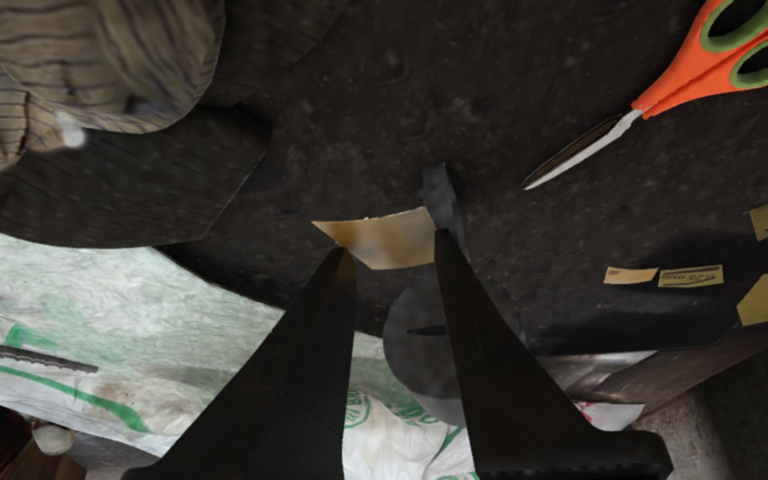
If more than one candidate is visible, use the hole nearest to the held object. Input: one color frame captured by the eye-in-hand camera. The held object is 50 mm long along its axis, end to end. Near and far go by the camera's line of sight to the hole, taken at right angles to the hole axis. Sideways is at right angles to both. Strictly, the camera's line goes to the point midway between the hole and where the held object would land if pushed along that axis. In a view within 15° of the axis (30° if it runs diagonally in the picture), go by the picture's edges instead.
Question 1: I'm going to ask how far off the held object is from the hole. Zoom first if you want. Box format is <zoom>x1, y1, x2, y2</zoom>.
<zoom>300, 80, 570, 350</zoom>
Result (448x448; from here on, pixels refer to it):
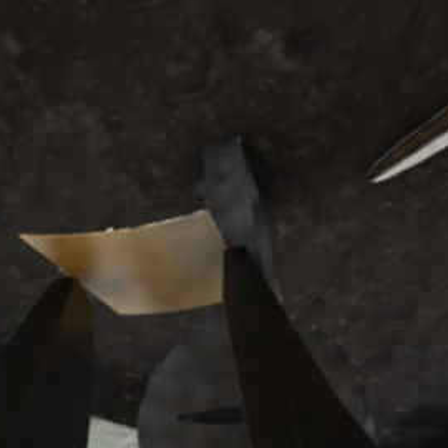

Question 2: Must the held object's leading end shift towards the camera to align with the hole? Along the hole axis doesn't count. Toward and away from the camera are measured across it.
yes

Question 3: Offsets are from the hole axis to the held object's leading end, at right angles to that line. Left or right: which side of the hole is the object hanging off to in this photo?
left

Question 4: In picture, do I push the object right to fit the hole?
Yes

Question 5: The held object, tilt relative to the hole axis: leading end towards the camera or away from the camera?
away

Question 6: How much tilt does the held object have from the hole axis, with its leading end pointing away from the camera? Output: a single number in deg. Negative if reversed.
16.0
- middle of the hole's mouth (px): (246, 413)
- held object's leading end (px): (184, 306)
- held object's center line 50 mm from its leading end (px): (94, 224)
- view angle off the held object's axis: 21.4°
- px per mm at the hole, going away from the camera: 4.3
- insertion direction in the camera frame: [0.33, 0.56, 0.76]
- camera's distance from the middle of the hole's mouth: 17.4 cm

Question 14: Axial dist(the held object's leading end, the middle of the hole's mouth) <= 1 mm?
no
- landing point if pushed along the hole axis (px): (211, 355)
